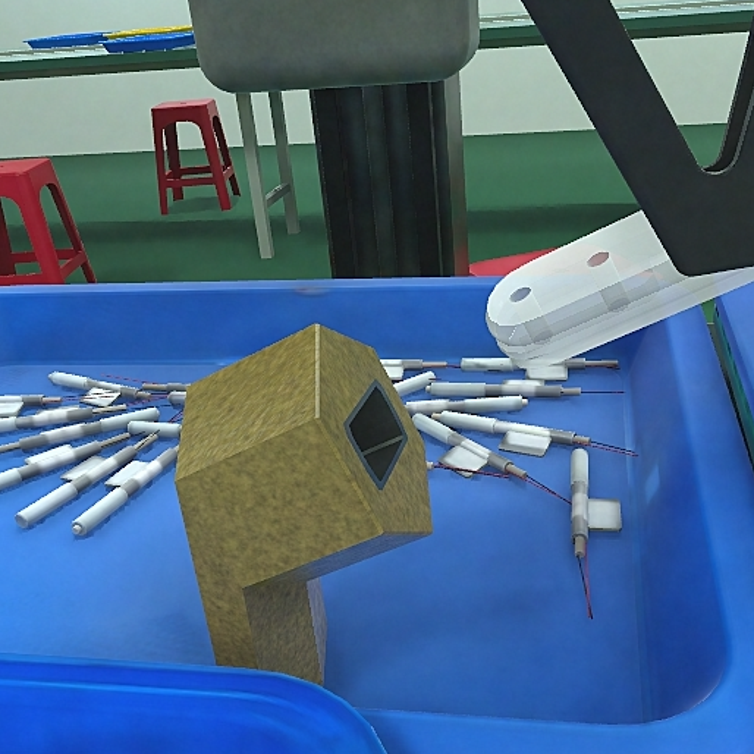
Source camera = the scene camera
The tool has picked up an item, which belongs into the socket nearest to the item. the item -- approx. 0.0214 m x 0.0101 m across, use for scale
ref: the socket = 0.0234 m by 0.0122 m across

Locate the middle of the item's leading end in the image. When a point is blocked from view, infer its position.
(494, 333)

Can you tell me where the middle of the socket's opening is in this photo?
(378, 431)

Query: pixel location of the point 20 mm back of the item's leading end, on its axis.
(598, 287)

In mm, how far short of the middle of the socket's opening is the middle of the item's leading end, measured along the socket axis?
28.0 mm

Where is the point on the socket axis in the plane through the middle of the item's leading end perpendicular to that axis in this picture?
(511, 374)

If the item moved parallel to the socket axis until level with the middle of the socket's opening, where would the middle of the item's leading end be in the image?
(362, 392)

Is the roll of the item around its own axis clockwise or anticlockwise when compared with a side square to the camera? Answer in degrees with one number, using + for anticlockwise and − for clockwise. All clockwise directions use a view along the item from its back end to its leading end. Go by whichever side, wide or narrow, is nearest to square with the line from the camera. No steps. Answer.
30

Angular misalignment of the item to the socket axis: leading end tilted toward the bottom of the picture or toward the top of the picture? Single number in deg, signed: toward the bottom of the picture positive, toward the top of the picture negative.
0

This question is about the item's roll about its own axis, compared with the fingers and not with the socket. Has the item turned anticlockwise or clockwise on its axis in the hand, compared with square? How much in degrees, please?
23° anticlockwise

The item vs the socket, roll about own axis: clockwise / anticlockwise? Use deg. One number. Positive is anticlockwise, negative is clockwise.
18
